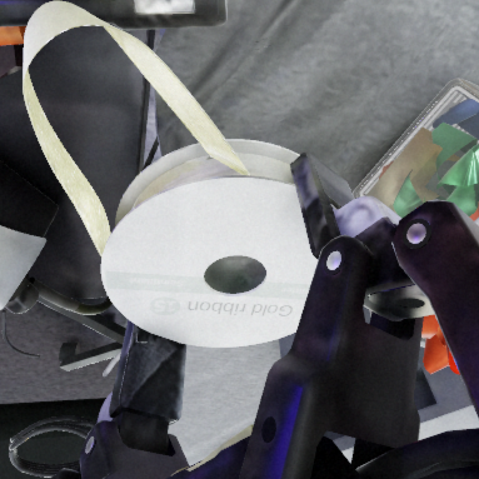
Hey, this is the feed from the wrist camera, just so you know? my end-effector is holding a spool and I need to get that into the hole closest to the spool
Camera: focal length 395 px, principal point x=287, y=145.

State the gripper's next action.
Shift the spool 1.8 mm left and 2.1 mm up in the image. Then push it straight in.
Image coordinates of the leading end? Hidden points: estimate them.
x=286, y=312
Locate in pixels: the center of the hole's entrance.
x=367, y=404
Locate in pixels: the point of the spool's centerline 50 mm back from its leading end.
x=220, y=238
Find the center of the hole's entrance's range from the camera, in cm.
26.2 cm
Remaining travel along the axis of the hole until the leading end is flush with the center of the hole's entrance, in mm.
102.6 mm
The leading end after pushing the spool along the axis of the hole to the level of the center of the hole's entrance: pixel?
x=370, y=408
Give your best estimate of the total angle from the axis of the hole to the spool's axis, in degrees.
0°
